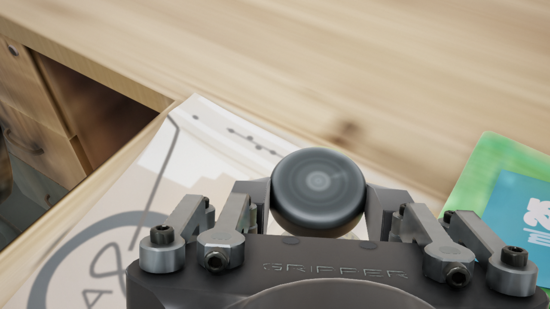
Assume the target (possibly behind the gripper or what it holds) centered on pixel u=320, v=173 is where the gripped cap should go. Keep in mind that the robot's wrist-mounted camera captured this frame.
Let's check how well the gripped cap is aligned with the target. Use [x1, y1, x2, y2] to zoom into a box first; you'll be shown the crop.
[170, 29, 450, 309]
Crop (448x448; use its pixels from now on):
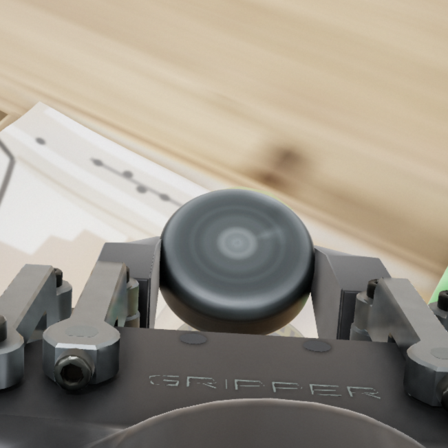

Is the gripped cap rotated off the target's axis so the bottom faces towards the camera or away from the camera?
away

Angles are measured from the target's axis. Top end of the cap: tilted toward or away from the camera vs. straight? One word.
toward

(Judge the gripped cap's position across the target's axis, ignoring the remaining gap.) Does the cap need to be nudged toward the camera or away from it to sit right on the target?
Away from it

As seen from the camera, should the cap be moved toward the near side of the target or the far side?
far

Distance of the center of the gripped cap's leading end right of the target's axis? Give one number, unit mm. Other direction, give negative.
-1.5

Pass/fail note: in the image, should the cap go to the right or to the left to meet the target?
To the right
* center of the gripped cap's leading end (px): (234, 272)
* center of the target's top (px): (240, 231)
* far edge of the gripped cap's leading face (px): (235, 211)
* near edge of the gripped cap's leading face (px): (232, 340)
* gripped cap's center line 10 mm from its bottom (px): (236, 250)
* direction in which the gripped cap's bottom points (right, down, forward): [0.00, 0.63, 0.78]

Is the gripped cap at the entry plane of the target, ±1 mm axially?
no
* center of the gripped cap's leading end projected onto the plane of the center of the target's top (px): (233, 292)
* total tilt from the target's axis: 4°
